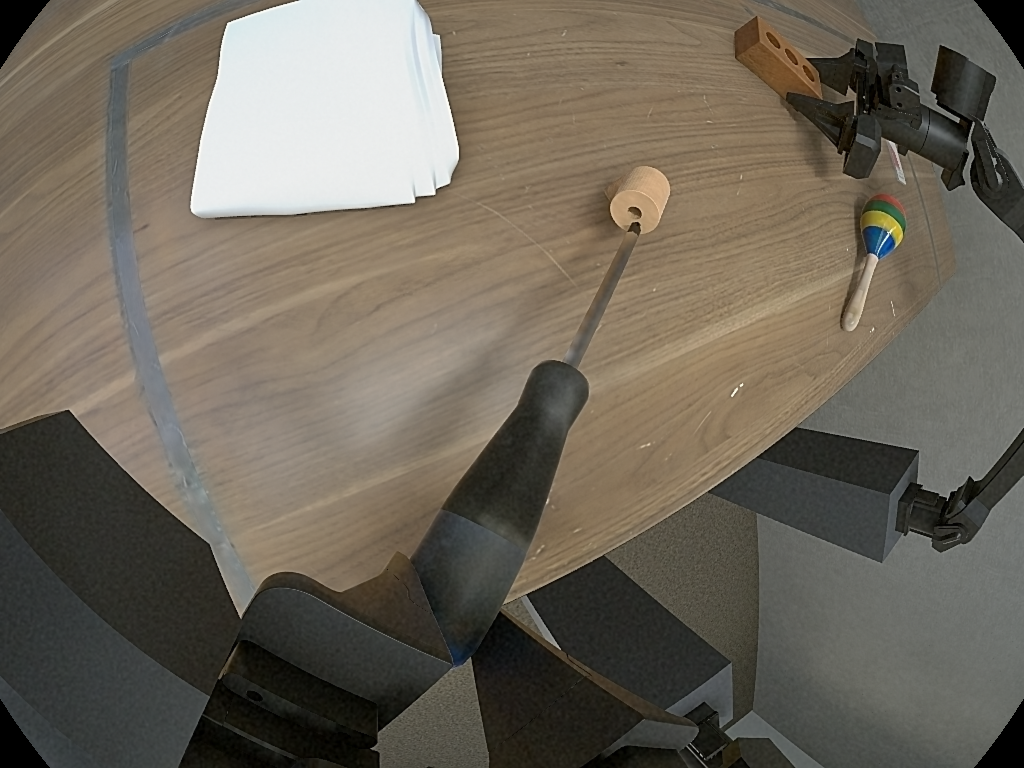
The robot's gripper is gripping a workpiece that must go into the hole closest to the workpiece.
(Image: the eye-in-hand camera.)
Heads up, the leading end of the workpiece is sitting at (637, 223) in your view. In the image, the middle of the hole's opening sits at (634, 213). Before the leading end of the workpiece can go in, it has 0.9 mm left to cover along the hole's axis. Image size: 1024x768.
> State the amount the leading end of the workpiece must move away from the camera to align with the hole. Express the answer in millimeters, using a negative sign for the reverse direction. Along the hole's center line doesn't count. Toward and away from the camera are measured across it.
-5
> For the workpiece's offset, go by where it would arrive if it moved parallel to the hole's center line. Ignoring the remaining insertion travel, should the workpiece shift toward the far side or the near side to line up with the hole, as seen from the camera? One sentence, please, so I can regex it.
It should shift toward the near side.
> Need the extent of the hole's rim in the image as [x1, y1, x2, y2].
[627, 206, 641, 219]
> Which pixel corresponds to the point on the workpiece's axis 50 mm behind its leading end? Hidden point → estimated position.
(611, 279)
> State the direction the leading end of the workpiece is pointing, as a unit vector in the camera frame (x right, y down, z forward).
[0.44, -0.77, 0.46]
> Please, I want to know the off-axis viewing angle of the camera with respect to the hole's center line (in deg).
33.8°
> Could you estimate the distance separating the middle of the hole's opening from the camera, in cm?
23.0 cm
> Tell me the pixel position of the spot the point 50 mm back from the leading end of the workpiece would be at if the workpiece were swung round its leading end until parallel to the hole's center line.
(611, 279)
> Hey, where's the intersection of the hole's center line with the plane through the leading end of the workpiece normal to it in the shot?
(634, 213)
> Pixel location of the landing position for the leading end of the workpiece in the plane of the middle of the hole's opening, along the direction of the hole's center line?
(638, 222)
